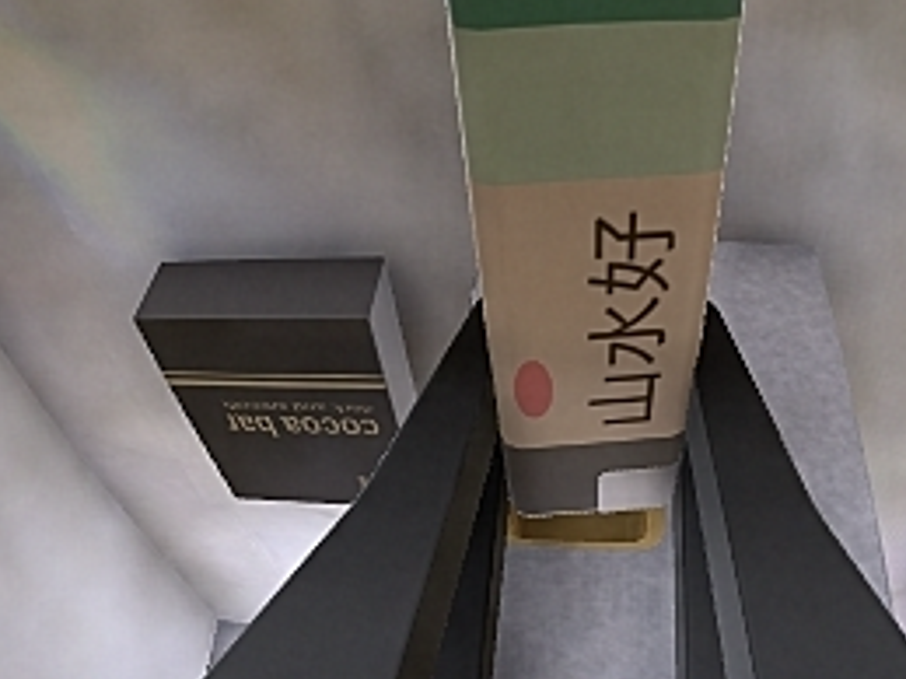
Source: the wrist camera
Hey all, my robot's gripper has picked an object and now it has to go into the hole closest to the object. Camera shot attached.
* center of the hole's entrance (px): (578, 507)
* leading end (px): (592, 485)
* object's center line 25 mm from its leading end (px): (593, 352)
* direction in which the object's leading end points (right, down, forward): [0.03, 0.65, 0.76]
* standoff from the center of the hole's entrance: 17.0 mm
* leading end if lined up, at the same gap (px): (578, 441)
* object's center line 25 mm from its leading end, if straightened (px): (594, 353)
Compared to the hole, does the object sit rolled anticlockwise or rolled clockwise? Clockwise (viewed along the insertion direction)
anticlockwise
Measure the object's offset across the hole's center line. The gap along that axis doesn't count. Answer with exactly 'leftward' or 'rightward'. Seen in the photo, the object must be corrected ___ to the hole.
leftward
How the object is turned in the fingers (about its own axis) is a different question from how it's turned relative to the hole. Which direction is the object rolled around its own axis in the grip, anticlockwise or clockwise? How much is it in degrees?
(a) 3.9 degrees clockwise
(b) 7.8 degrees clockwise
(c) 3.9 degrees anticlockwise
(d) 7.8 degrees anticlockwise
d
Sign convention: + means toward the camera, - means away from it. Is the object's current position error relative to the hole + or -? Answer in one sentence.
The error is +.
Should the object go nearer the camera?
No
